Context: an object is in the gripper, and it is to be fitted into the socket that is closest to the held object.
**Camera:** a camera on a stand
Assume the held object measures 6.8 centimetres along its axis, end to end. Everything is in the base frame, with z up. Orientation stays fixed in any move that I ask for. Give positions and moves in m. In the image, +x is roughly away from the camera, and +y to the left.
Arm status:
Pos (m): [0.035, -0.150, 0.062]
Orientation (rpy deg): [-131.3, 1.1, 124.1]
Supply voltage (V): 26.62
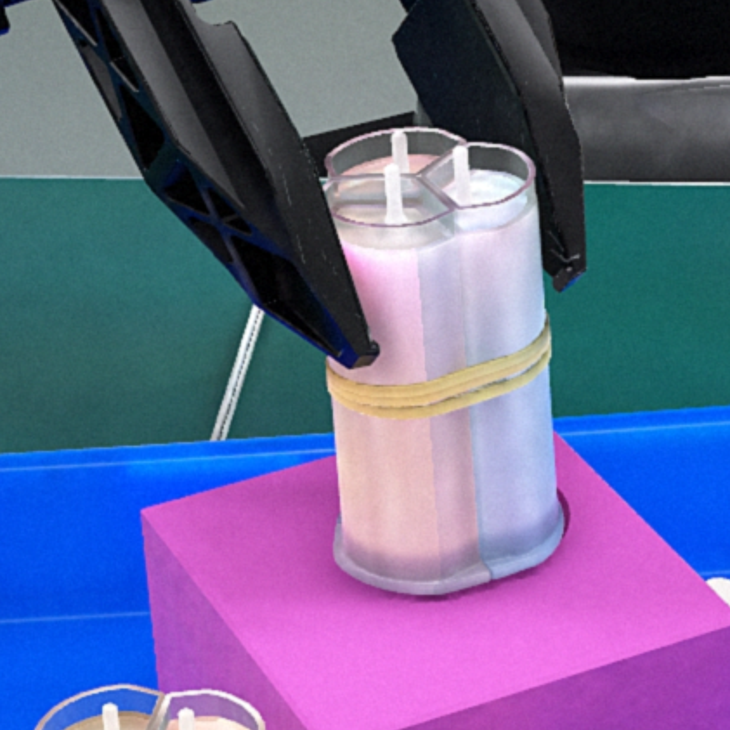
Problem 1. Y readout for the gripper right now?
-0.150 m

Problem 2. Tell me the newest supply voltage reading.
26.62 V

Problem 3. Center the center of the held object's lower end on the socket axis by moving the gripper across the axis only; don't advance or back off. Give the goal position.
[0.040, -0.151, 0.062]
